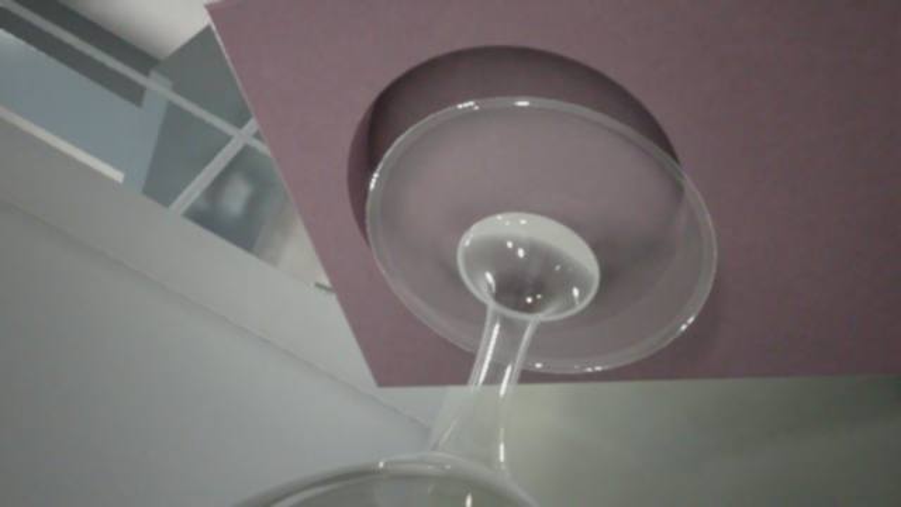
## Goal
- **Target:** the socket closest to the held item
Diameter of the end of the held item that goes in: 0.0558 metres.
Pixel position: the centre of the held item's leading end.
[533, 248]
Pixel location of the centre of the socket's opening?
[508, 208]
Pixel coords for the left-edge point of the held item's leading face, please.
[369, 200]
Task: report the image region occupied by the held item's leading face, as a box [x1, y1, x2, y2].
[369, 93, 715, 365]
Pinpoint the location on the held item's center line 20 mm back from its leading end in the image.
[506, 337]
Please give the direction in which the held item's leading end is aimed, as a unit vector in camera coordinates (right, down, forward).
[0.27, -0.64, 0.72]
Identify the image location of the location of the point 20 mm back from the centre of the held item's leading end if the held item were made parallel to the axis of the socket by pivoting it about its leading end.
[512, 331]
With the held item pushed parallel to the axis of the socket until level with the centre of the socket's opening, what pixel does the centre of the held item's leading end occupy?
[539, 223]
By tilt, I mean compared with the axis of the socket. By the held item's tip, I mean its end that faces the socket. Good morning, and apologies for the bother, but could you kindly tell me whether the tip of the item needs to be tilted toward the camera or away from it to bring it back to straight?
Away
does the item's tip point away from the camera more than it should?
no
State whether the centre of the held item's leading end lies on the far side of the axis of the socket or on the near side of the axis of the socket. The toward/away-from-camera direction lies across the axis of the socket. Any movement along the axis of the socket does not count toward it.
far side
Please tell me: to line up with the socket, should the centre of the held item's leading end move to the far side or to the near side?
near side
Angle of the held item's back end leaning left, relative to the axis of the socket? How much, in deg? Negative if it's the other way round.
1
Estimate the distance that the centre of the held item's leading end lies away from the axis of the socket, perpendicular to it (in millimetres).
6
